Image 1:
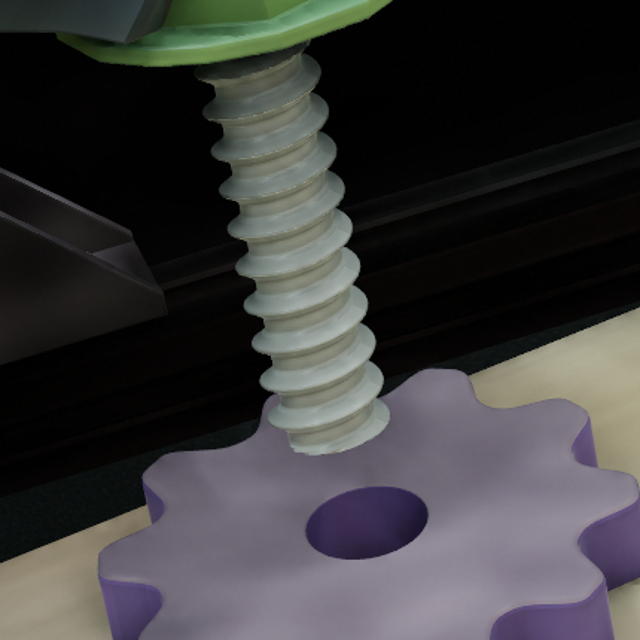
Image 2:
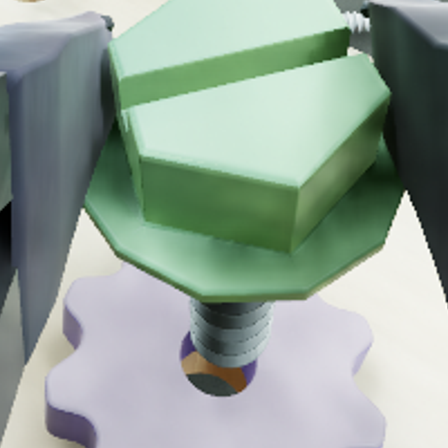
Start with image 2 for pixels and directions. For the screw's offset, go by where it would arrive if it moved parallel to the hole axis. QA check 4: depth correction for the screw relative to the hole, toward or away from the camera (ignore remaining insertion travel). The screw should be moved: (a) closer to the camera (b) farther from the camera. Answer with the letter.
b

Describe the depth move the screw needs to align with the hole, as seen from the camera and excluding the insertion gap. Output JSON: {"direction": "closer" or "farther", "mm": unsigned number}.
{"direction": "farther", "mm": 2}

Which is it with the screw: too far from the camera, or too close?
Too close to the camera, 2 mm.

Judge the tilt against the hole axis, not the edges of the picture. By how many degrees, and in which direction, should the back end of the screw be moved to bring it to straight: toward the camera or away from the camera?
8.7°, away from the camera

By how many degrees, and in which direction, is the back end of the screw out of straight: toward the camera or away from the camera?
8.7°, toward the camera

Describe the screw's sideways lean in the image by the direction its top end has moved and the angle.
Left, 5.5°

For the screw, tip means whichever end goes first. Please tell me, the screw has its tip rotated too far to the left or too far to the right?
Too far to the right.
